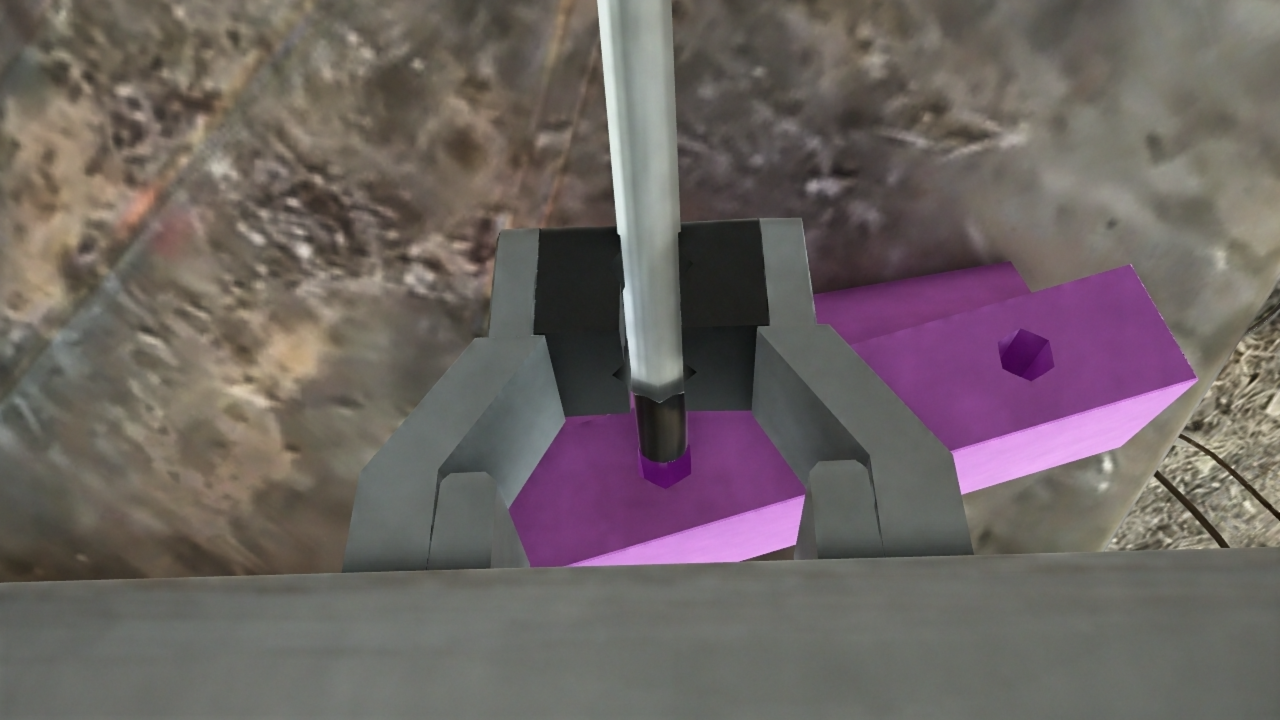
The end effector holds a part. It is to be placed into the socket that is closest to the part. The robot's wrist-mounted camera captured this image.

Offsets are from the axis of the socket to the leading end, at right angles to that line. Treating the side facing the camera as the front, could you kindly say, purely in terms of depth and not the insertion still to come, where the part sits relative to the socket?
In front of it
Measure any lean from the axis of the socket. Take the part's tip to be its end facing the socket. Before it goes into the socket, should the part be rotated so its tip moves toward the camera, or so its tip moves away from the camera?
It should be rotated so its tip moves away from the camera.
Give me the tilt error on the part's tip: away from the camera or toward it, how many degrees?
Toward the camera, 26.7°
